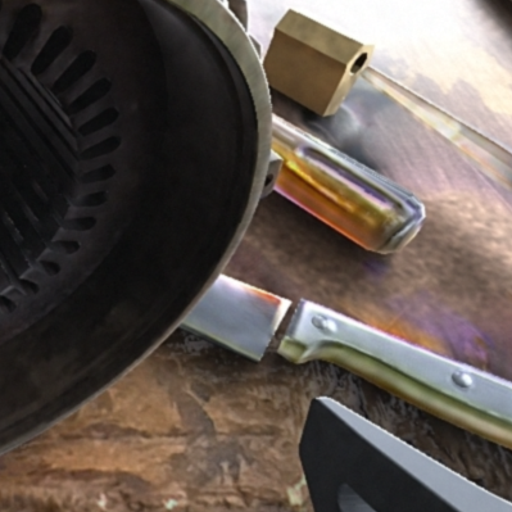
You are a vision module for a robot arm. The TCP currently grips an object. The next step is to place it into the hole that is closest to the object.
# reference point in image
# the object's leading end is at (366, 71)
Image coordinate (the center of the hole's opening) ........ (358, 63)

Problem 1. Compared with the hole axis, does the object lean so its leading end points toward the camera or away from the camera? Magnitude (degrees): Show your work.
If it were straight, the object would be seen about 69° from end-on
It's seen about 62° from end-on
Its back end leans 69 - 62 = 7° toward the camera, so its leading end points away from the camera
Answer: away, 7 degrees
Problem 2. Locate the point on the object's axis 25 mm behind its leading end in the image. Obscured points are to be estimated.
(406, 98)
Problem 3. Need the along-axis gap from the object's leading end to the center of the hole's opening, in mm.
3.4 mm
